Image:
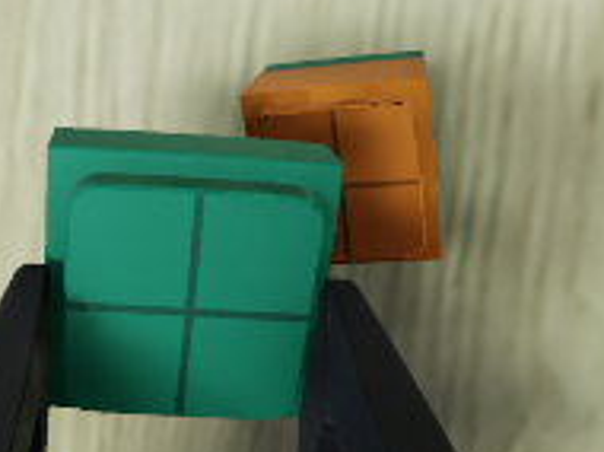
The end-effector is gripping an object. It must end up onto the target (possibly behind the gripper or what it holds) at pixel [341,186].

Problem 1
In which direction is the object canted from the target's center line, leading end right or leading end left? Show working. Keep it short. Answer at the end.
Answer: Leading end at (181, 261)
10 mm back along its center line: (187, 295)
If it were straight, that would be at (157, 298)
The difference has a component of 25.9 px right
At about 9.04 px/mm, that's 25.9 / 9.04 = 2.9 mm
Its tail end leans asin(2.9 / 10) = 17° that way, so its leading end points left
=> Left
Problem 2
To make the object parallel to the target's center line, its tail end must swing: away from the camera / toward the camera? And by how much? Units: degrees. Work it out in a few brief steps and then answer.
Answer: Leading end at (181, 261)
10 mm back along its center line: (187, 295)
If it were straight, that would be at (157, 298)
The difference has a component of 12.7 px toward the camera
At about 7.77 px/mm, that's 12.7 / 7.77 = 1.6 mm
Its tail end leans asin(1.6 / 10) = 9° that way, so its leading end points away from the camera
=> Away, 9°
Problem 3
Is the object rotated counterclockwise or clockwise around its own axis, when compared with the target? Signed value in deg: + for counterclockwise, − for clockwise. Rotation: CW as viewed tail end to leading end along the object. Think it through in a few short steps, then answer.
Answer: Across its leading end, its midline runs from (51, 254) to (308, 269)
Matched to the target, that would run from (55, 285) to (308, 238)
So it's rolled about 15° clockwise
=> -15
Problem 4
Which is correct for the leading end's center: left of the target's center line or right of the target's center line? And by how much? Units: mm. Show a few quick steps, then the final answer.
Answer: Leading end at (181, 261), target at (341, 186)
Gap along the axis ≈ 40.8 mm
Pushed straight on, it lands at (247, 162)
Its miss has a component of 95.8 px left
Scale that way ≈ 6.07 px/mm
Offset = 95.8 / 6.07 = 15.8 mm
=> Left, 15.8 mm
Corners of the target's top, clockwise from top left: (249, 114), (414, 100), (427, 259), (272, 265)
